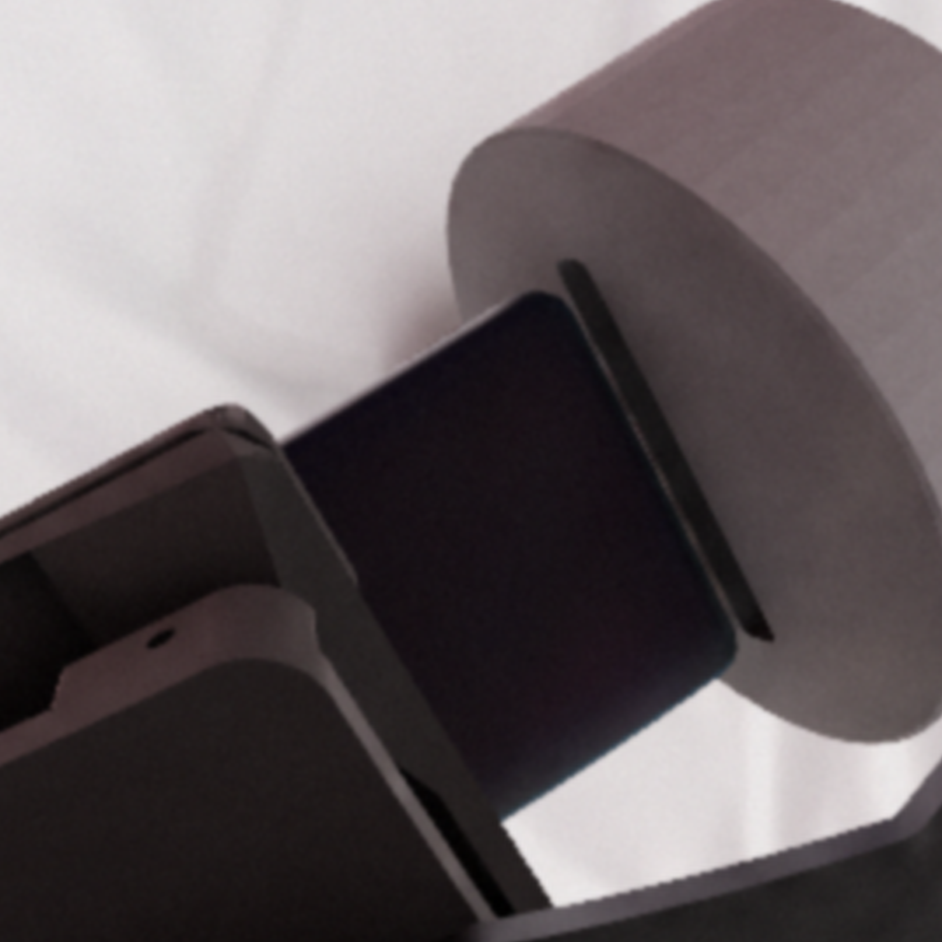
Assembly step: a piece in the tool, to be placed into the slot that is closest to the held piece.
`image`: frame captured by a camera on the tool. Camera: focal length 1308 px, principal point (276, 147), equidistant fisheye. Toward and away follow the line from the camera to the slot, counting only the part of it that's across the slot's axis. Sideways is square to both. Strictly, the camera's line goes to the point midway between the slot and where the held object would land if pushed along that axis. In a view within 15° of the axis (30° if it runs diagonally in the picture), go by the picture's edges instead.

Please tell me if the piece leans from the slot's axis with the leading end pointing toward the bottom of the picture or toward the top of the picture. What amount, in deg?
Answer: 3° down
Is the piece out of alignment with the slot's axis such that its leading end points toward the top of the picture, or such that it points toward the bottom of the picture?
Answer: Down
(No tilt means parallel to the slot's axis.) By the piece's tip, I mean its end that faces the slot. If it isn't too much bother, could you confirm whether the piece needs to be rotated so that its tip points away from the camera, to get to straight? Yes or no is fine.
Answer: Yes
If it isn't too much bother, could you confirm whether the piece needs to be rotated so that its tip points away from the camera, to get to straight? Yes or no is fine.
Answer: Yes
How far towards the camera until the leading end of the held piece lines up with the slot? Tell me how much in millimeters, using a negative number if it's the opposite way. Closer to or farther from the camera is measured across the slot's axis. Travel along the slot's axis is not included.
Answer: 0
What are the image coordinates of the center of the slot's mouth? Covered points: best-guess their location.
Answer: (671, 461)
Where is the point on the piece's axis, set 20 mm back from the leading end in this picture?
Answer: (546, 546)
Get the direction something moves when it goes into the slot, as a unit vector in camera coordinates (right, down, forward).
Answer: [0.83, -0.47, 0.30]
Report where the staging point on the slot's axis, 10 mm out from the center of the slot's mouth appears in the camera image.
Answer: (624, 497)
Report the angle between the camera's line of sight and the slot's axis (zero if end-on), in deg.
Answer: 66
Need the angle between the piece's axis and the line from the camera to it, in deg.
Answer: 74
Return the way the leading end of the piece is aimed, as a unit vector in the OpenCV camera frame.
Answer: [0.86, -0.49, 0.16]
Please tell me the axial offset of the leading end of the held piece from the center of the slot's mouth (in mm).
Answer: 4
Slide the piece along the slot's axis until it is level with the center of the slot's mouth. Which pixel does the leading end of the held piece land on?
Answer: (671, 461)
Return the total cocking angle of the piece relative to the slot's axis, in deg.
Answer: 8
